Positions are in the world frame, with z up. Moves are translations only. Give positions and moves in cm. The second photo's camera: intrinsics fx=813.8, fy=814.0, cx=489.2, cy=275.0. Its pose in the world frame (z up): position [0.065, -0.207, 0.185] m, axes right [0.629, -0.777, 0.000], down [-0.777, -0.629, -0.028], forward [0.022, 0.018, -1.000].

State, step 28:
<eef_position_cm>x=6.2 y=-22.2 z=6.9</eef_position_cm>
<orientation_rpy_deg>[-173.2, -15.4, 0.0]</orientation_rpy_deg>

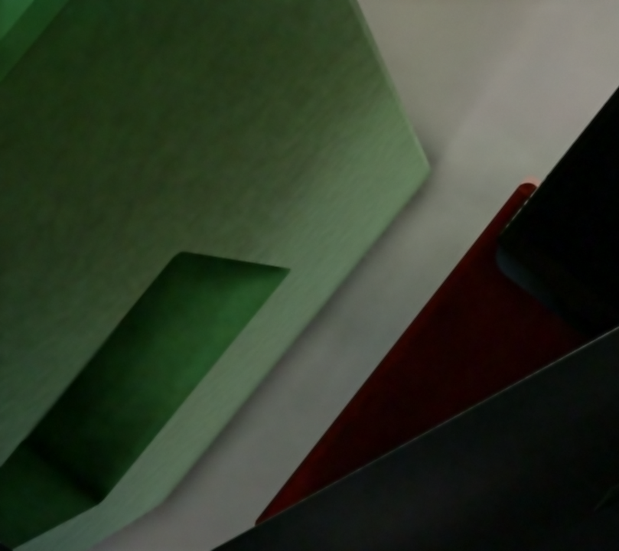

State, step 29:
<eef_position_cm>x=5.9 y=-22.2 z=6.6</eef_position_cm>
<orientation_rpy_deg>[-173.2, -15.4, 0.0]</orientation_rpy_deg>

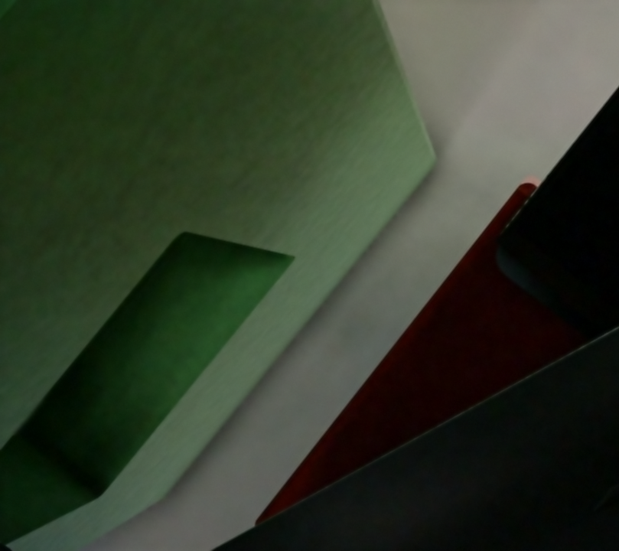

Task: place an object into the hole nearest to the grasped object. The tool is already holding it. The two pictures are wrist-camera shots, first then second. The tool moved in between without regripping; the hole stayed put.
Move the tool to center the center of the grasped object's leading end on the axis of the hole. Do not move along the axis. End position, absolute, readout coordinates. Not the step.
x=2.8 y=-22.2 z=6.8

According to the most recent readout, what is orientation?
[-173.2, -15.4, 0.0]
